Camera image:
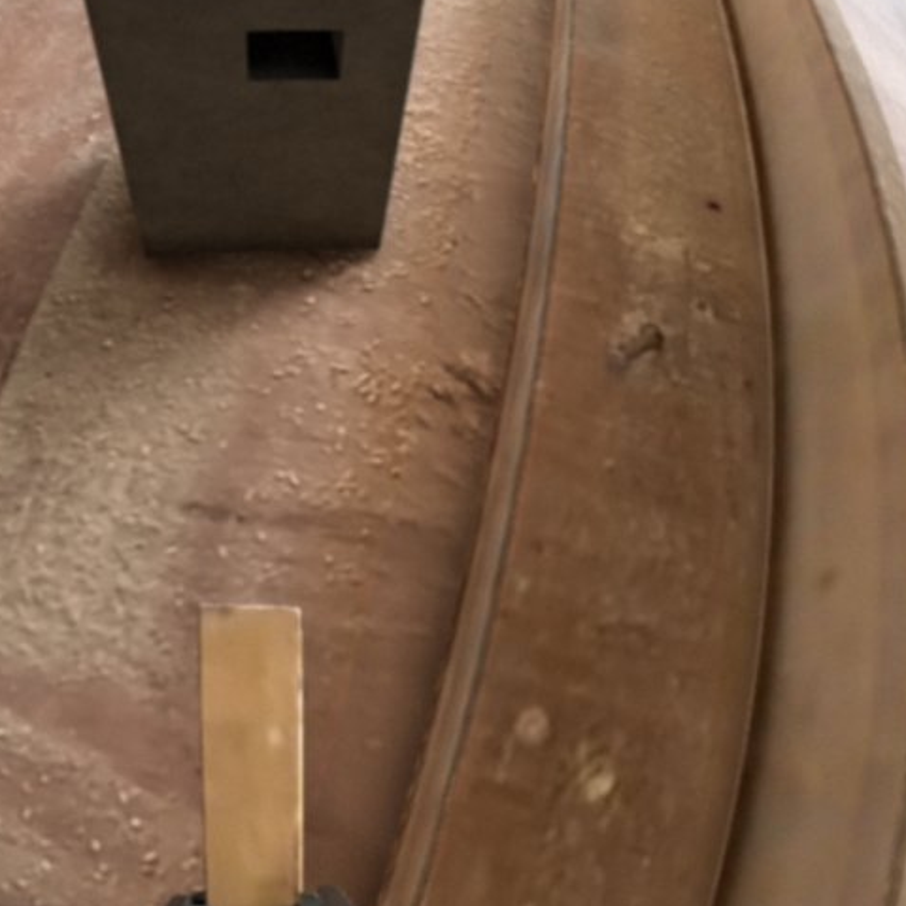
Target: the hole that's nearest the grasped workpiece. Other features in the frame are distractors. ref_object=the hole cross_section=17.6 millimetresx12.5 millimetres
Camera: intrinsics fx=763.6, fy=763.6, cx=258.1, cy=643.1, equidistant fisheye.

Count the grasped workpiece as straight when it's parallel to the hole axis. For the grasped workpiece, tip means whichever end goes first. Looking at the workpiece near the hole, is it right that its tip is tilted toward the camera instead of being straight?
Yes
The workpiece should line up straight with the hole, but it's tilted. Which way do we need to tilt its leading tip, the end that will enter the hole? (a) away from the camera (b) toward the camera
a
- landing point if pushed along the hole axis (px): [231, 67]
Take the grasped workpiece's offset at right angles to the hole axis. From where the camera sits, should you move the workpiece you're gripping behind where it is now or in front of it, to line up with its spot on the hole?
In front
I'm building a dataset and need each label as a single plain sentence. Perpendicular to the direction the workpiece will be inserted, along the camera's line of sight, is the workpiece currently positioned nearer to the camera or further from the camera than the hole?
It is positioned further from the camera.
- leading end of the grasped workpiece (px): [248, 606]
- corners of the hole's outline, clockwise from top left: [245, 31], [344, 30], [340, 80], [247, 81]
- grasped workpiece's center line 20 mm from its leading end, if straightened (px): [254, 768]
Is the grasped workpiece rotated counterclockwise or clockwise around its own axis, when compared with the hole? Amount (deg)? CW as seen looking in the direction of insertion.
0°
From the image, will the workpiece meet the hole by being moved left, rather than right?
No
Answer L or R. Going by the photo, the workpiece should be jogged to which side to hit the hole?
R
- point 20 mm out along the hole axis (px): [302, 119]
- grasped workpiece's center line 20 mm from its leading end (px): [252, 768]
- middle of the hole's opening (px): [294, 55]
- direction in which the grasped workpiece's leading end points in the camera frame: [-0.02, -1.00, 0.08]
